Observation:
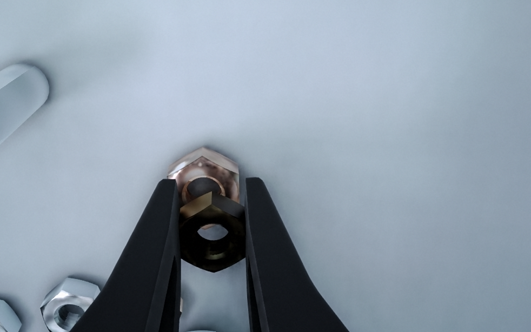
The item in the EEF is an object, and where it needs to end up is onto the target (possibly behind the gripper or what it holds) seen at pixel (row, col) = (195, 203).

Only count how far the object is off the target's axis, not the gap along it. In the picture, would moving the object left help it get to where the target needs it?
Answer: Yes
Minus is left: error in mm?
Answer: 2.1 mm
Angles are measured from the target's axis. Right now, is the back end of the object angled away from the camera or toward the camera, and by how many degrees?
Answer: Away from the camera, 3 degrees
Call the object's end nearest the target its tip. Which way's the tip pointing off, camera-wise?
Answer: Toward the camera.
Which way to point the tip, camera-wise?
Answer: Away from the camera.
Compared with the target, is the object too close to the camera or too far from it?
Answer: Too far
